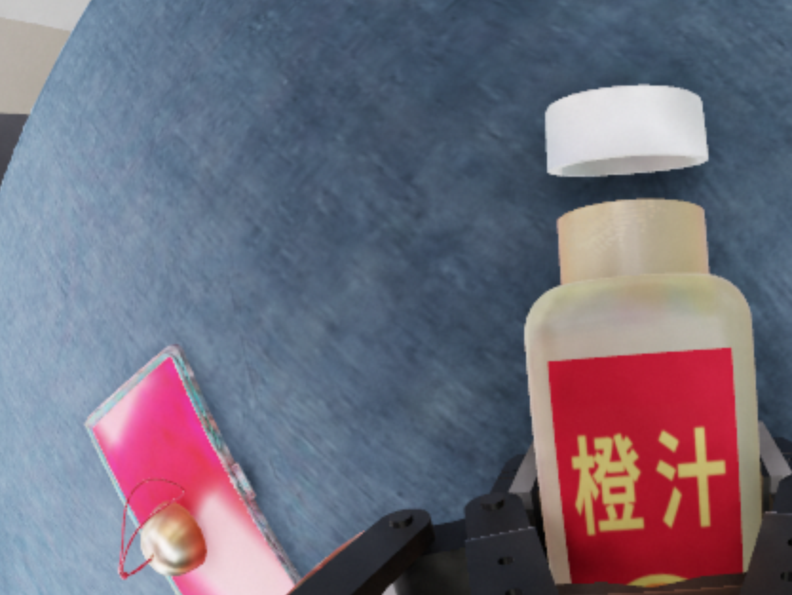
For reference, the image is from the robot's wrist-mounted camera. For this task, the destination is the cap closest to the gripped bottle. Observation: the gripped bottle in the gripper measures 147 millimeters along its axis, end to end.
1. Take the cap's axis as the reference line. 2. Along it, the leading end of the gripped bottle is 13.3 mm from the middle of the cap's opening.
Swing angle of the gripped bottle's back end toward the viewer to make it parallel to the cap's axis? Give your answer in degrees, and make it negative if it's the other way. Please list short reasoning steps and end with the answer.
If it were straight, the gripped bottle would be seen about 88° from end-on
It's seen about 77° from end-on
Its back end leans 88 - 77 = 11° toward the viewer, so its leading end points away from the viewer
So: -11
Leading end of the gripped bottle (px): (630, 217)
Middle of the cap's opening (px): (627, 165)
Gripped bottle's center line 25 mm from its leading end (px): (638, 320)
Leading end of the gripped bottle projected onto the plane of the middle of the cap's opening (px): (626, 163)
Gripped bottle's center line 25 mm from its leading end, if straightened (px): (638, 319)
